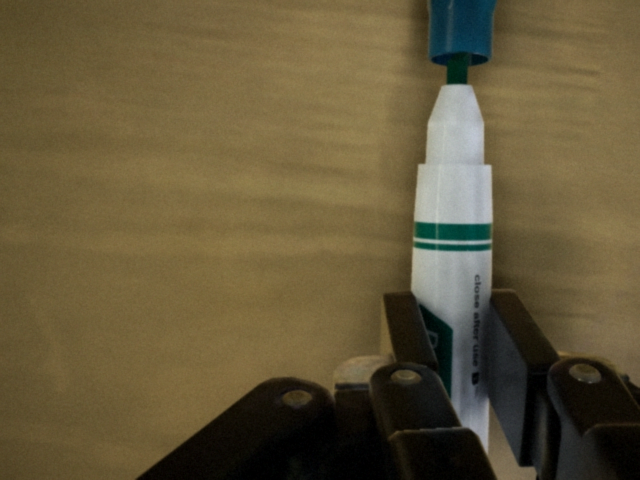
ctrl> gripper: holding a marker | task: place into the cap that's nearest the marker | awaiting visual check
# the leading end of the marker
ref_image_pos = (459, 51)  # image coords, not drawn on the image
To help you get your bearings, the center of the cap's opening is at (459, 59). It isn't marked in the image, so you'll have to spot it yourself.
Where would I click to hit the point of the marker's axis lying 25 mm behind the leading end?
(456, 167)

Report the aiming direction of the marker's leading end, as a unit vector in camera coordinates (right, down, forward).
[0.01, -1.00, -0.08]

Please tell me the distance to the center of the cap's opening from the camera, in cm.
18.1 cm

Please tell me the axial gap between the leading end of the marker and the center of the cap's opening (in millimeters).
0.5

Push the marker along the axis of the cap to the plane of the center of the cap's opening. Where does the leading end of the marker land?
(459, 48)

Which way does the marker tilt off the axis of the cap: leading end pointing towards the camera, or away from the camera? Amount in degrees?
5° towards

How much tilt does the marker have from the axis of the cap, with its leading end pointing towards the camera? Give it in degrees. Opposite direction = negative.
5

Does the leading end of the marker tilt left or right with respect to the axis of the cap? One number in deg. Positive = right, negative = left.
0

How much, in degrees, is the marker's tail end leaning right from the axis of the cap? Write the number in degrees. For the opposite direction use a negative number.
0

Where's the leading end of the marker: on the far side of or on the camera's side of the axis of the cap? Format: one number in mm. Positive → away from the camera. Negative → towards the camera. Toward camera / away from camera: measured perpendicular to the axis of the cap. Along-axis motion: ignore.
-9.9

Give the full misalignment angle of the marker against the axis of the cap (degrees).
5
